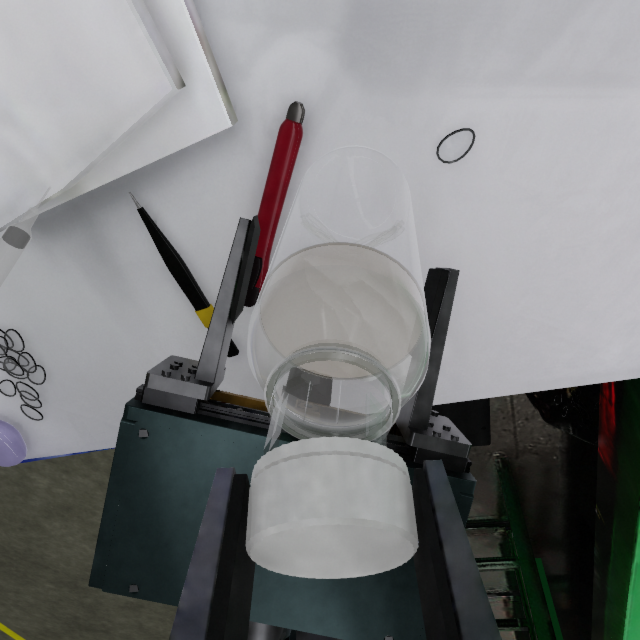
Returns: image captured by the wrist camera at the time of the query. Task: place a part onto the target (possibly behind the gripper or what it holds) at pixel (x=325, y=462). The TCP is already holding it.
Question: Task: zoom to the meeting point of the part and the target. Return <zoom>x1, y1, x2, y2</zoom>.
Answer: <zoom>220, 380, 450, 610</zoom>
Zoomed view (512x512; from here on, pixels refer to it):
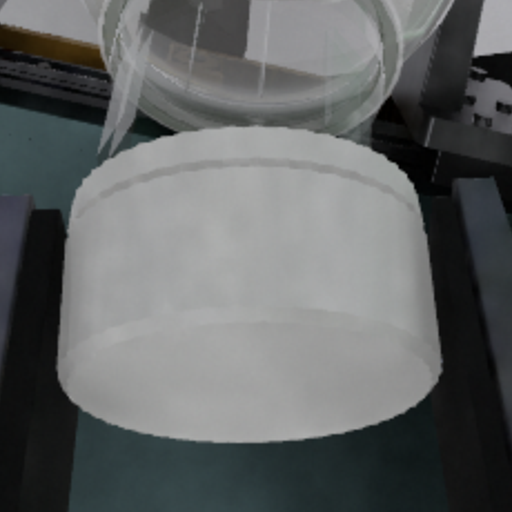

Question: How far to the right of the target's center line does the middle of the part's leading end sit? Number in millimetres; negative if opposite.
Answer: 1.5

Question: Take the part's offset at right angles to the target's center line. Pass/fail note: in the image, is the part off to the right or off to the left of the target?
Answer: Off to the right

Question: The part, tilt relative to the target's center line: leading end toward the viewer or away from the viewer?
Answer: toward

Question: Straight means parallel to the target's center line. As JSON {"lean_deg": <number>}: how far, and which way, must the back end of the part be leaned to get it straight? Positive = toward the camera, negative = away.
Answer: {"lean_deg": 10.2}

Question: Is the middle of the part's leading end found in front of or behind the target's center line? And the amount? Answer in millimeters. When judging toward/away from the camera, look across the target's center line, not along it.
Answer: 4.2 mm in front

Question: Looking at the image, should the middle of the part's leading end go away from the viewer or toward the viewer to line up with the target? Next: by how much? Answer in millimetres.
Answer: 4.2 mm away

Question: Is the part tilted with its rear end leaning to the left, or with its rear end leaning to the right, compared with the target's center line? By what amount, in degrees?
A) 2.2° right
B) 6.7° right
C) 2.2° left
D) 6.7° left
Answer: B

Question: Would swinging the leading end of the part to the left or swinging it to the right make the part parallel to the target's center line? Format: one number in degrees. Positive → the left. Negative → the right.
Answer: -6.7

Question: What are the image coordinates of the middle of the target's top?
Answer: (234, 183)

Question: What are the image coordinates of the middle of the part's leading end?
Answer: (244, 212)

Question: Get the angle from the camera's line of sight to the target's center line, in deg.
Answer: 53.0

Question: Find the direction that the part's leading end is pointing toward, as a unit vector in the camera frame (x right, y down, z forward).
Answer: [-0.01, -0.73, 0.69]

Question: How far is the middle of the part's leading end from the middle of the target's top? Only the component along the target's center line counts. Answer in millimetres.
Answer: 6.8 mm

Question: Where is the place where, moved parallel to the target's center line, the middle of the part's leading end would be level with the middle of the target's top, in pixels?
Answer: (249, 163)

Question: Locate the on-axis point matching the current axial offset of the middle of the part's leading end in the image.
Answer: (229, 233)

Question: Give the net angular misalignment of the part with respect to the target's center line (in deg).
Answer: 12.2
